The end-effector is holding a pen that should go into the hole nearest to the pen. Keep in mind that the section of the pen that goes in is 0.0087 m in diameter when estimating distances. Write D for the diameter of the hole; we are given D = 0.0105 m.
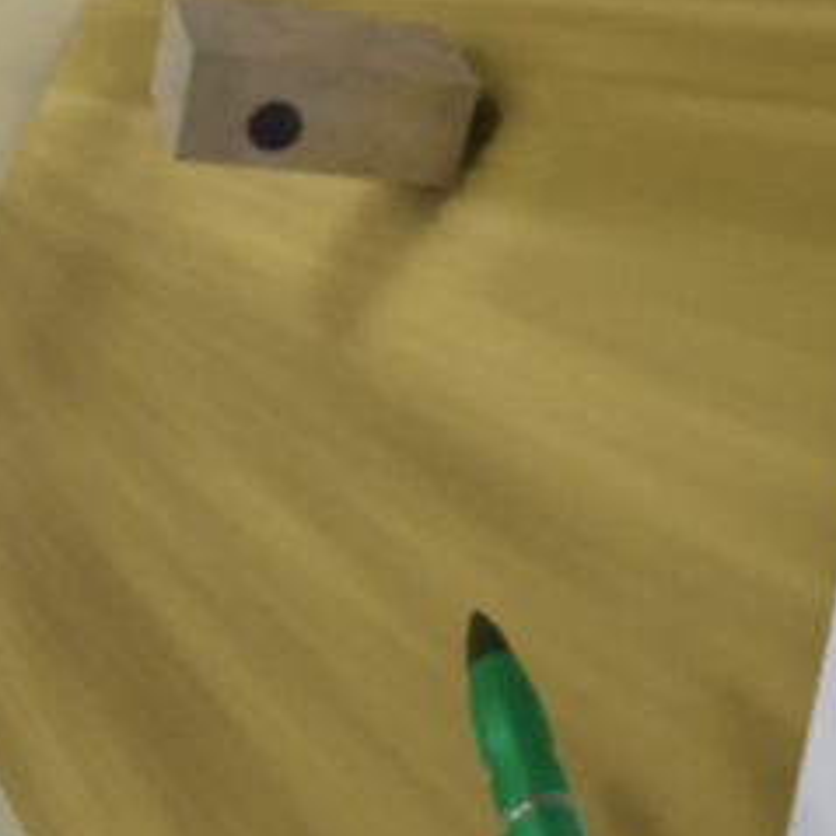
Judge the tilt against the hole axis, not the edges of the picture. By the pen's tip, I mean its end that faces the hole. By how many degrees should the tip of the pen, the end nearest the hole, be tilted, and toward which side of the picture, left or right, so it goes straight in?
5° to the left
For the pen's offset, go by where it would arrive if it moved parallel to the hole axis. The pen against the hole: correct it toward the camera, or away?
toward the camera
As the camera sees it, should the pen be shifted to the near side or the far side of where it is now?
the near side
